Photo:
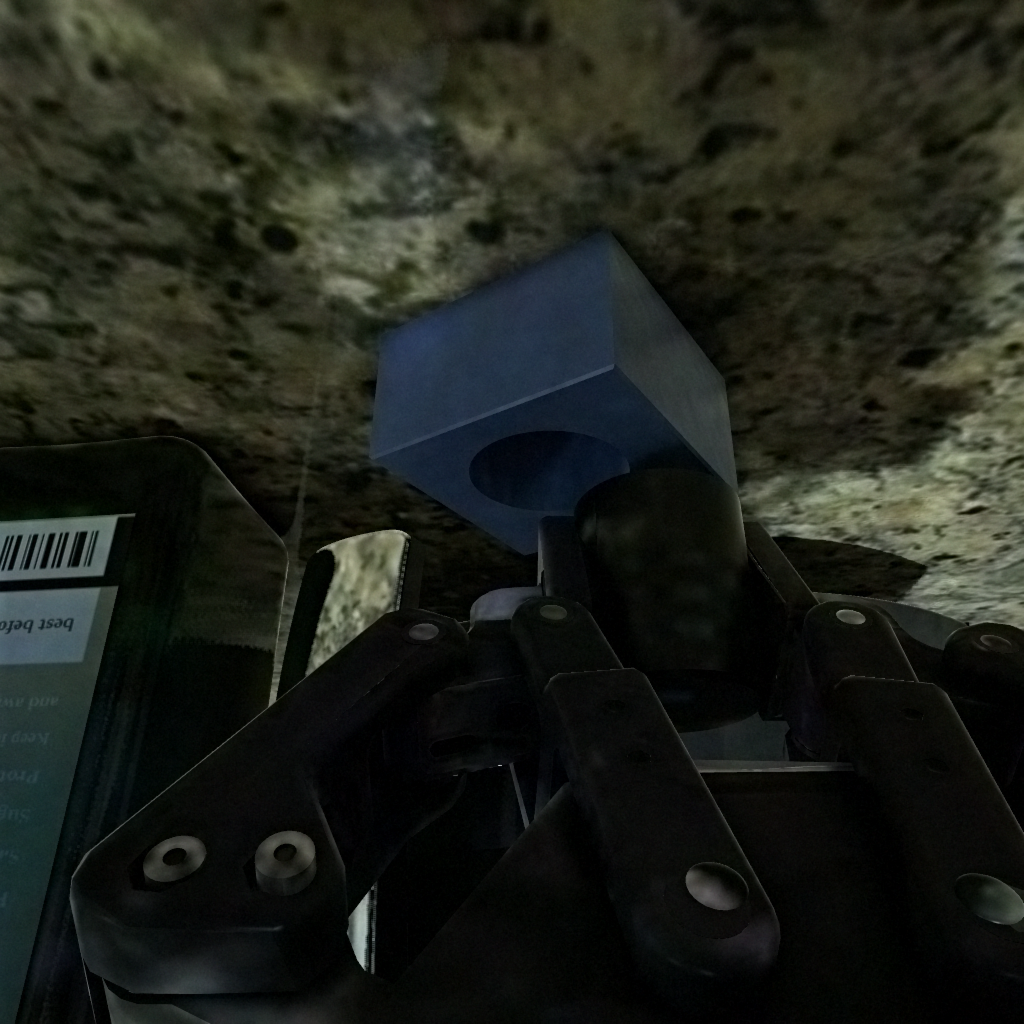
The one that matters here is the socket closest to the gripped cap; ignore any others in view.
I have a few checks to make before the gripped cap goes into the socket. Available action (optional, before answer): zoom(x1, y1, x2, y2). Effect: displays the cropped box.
zoom(420, 320, 970, 870)
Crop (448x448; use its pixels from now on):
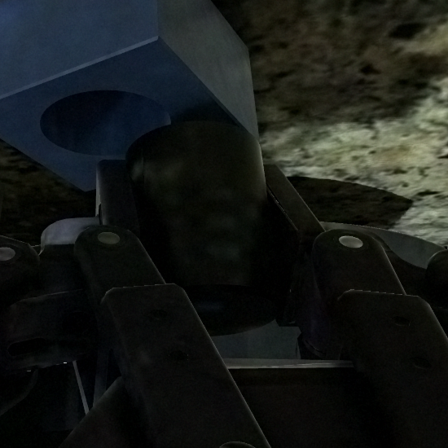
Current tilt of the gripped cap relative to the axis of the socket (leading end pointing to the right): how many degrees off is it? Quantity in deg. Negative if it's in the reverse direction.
-1
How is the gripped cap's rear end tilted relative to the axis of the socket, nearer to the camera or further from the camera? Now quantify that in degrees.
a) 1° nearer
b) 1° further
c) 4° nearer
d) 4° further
c
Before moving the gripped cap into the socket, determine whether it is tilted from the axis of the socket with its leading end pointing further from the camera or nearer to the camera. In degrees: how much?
Further, 4°
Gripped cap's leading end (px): (192, 157)
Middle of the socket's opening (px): (105, 125)
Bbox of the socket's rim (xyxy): [39, 90, 170, 155]
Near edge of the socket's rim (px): (99, 90)
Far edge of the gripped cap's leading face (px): (190, 189)
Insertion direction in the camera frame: [0.01, -0.89, 0.46]
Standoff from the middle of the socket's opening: 10.0 mm
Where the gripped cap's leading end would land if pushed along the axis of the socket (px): (189, 120)
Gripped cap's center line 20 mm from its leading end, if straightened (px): (198, 239)
